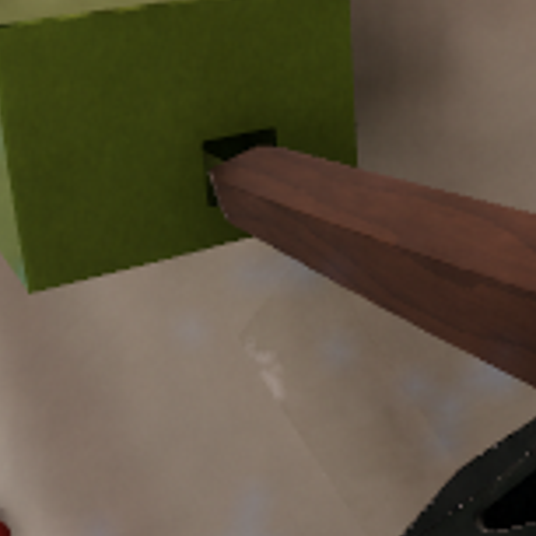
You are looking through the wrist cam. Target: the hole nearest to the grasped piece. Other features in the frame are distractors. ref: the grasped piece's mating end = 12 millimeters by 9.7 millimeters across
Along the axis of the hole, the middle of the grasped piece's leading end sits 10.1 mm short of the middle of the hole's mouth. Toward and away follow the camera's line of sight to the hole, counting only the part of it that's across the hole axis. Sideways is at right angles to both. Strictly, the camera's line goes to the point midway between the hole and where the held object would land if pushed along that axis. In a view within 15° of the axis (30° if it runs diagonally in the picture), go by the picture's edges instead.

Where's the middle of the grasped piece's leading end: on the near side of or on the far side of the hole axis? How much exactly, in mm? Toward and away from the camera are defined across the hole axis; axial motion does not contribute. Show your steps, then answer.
Leading end at (238, 177), hole at (241, 166)
Gap along the axis ≈ 10.1 mm
Pushed straight in, it lands at (210, 161)
Its miss has a component of 30.0 px to the near side
Scale that way ≈ 5.43 px/mm
Offset = 30.0 / 5.43 = 5.5 mm
Answer: 5.5 mm to the near side

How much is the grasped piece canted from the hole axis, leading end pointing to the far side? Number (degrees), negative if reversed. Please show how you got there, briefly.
Leading end at (238, 177)
50 mm back along its center line: (459, 267)
If it were straight, that would be at (443, 287)
The difference has a component of 5.2 px to the far side
At about 6.57 px/mm, that's 5.2 / 6.57 = 0.8 mm
Its back end leans asin(0.8 / 50) = 1° that way, so its leading end points to the near side
Answer: -1

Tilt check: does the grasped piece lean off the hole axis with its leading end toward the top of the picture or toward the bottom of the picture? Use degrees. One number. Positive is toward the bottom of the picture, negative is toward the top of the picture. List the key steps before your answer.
Leading end at (238, 177)
50 mm back along its center line: (459, 267)
If it were straight, that would be at (443, 287)
The difference has a component of 24.7 px toward the top of the picture
At about 9.09 px/mm, that's 24.7 / 9.09 = 2.7 mm
Its back end leans asin(2.7 / 50) = 3° that way, so its leading end points toward the bottom of the picture
Answer: 3

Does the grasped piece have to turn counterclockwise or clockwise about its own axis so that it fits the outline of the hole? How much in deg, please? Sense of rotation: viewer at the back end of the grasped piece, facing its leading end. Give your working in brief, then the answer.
Across its leading end, its midline runs from (232, 157) to (244, 196)
Matched to the hole, that would run from (236, 155) to (240, 198)
So it's rolled about 12° counterclockwise
Answer: 12 degrees clockwise

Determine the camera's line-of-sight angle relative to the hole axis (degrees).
30
